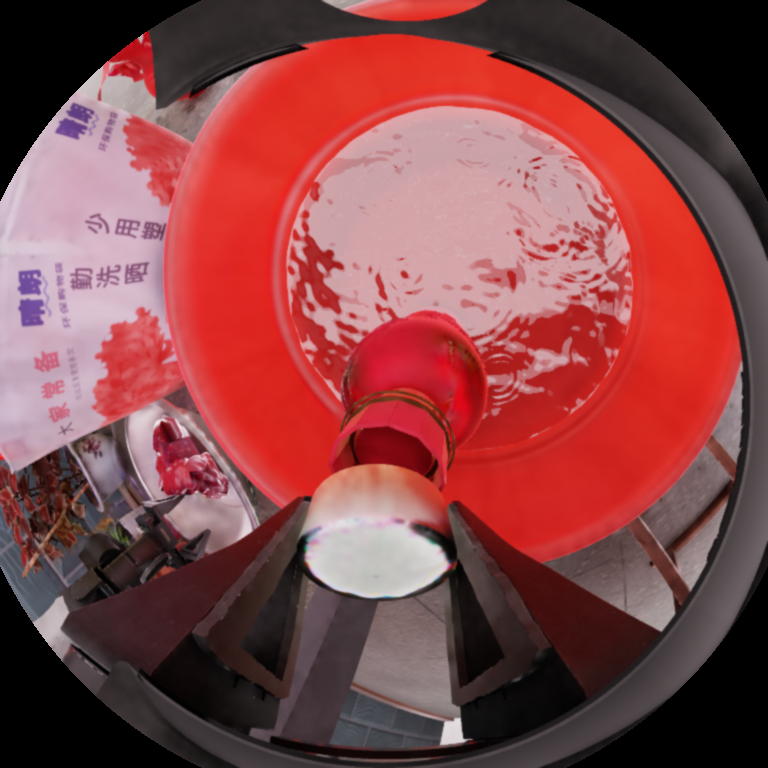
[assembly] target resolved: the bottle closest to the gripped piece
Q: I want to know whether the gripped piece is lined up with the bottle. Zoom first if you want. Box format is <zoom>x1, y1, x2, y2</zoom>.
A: <zoom>290, 330, 560, 600</zoom>
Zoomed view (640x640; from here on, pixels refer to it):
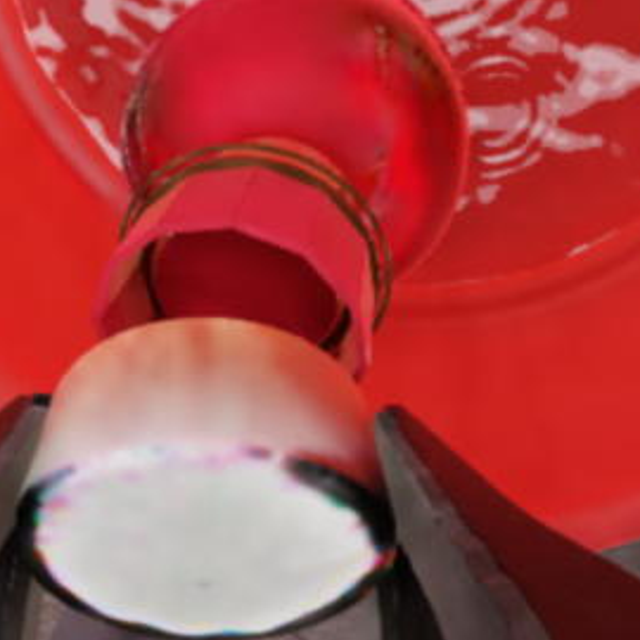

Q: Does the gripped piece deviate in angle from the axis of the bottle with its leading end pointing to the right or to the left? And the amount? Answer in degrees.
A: Left, 12 deg

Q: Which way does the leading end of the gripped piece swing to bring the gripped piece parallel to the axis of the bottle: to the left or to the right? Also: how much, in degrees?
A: Right, 12 deg

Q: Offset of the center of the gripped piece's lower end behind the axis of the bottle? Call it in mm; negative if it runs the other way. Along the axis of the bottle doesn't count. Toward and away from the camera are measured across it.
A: 12.1

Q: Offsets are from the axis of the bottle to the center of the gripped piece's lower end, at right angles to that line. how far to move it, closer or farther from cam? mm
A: closer, 12.1 mm

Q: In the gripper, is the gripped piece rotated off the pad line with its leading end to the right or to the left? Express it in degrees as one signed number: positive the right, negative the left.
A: 0
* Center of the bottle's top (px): (225, 345)
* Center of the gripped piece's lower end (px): (208, 438)
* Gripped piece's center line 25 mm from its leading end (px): (202, 585)
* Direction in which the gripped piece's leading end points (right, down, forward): [0.02, -0.37, 0.93]
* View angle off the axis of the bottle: 39 deg
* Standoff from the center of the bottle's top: 6.6 mm
